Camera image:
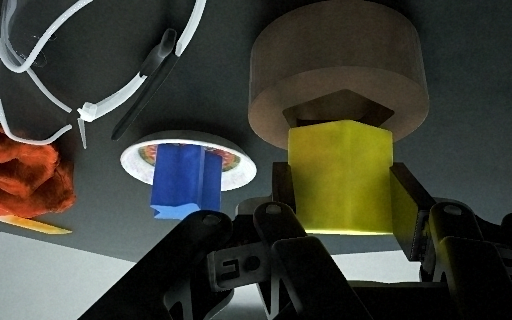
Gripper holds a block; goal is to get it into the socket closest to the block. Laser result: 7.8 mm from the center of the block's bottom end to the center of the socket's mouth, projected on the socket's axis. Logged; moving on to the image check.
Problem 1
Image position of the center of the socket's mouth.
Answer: (335, 120)

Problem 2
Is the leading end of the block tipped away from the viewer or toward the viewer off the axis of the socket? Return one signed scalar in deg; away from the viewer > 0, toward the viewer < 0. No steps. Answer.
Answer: -11.7

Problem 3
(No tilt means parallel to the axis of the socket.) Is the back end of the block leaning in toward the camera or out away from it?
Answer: away

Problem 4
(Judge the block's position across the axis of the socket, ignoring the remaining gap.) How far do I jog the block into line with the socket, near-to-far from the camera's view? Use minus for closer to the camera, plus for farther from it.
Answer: +2.4 mm

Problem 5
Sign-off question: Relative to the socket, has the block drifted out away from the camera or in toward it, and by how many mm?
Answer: In toward the camera, 2.4 mm

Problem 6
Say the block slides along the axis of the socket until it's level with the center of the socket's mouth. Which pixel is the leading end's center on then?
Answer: (336, 117)

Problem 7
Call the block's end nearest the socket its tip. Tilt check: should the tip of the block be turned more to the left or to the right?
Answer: left

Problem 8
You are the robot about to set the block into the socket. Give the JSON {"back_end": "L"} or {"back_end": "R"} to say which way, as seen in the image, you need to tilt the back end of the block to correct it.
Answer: {"back_end": "R"}

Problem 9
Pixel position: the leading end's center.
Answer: (337, 134)

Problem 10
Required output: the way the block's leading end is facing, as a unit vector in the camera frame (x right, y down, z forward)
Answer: [0.04, -0.98, 0.20]
